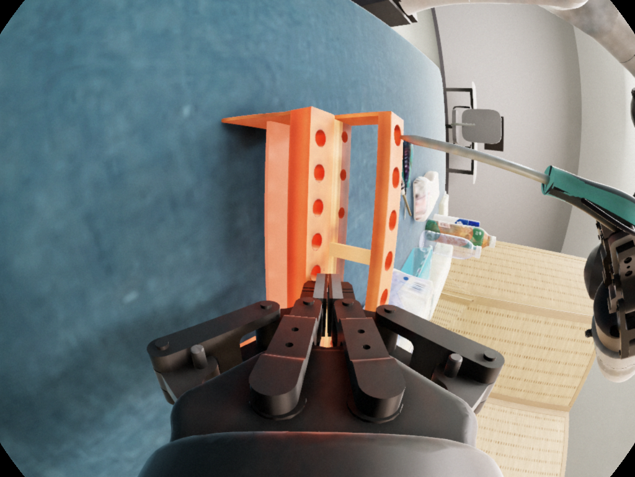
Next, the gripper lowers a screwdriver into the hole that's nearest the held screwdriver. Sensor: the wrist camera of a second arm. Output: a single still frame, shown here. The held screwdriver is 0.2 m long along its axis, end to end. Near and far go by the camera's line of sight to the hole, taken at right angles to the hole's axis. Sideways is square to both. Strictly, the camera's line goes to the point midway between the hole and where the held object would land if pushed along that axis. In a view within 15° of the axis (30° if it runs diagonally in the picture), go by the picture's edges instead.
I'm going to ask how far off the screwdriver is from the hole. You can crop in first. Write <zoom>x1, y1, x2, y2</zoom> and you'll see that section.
<zoom>360, 90, 460, 190</zoom>
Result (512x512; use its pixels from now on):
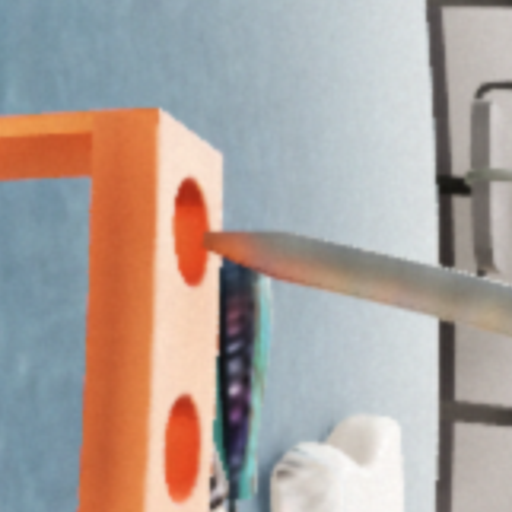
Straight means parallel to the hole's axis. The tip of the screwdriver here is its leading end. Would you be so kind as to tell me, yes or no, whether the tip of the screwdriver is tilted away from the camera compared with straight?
No
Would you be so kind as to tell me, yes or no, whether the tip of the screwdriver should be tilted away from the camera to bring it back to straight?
Yes
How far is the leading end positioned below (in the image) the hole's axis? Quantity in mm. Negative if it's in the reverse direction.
0.8
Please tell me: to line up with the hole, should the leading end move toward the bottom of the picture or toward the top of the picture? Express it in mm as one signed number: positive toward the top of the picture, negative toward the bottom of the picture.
0.8
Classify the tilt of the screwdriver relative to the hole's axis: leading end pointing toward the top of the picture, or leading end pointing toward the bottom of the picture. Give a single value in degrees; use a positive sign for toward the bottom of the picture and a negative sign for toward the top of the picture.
-11
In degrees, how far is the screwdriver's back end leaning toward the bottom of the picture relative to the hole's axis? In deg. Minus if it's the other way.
11
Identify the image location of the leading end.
(203, 239)
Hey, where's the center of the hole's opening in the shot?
(192, 232)
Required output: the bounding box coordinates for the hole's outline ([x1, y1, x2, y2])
[174, 178, 209, 286]
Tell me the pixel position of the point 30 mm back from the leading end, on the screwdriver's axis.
(460, 297)
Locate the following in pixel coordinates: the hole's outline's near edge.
(174, 232)
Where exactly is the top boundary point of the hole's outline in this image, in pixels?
(190, 178)
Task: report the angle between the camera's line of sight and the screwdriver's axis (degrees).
82 degrees
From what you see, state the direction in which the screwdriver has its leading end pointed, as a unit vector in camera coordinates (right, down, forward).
[-0.90, -0.27, 0.35]
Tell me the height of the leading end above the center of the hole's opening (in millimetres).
0.8 mm
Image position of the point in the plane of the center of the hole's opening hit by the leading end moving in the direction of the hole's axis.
(197, 239)
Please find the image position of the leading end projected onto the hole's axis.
(199, 232)
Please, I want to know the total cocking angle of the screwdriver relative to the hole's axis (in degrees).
15 degrees
